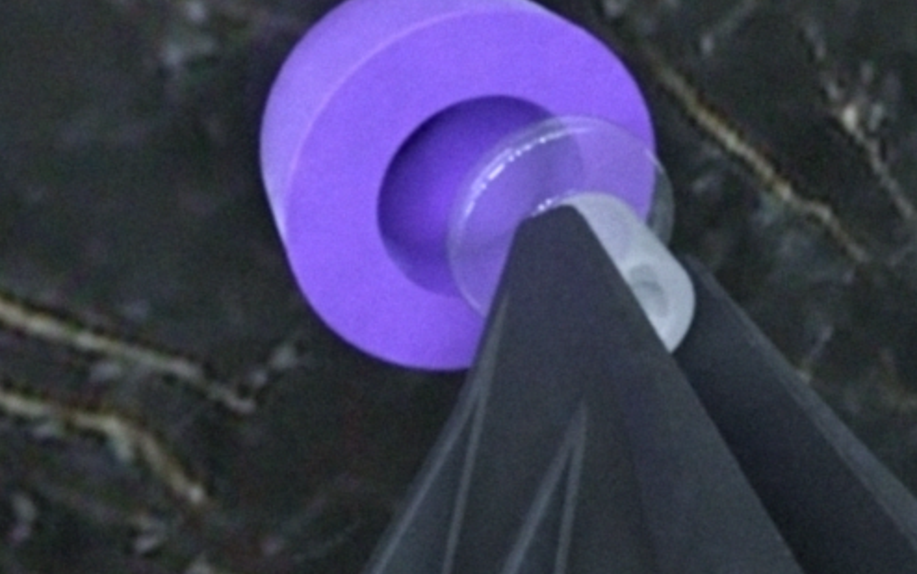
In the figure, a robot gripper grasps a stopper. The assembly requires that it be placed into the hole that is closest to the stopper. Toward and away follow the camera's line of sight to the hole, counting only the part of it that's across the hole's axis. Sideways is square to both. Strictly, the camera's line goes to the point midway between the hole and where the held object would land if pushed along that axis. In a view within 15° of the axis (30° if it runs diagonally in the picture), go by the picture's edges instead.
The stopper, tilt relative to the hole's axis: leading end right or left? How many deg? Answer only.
right, 3 degrees
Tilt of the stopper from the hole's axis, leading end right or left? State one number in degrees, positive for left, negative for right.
-3
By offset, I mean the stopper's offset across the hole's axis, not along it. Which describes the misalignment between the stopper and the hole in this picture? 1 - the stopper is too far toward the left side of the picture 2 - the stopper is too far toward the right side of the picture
2
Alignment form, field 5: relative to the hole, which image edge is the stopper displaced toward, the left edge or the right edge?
Right edge
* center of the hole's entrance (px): (485, 199)
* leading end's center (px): (555, 221)
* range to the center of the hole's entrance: 16.4 cm
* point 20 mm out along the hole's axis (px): (527, 248)
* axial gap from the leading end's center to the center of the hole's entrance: 16.7 mm
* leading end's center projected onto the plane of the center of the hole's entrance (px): (519, 183)
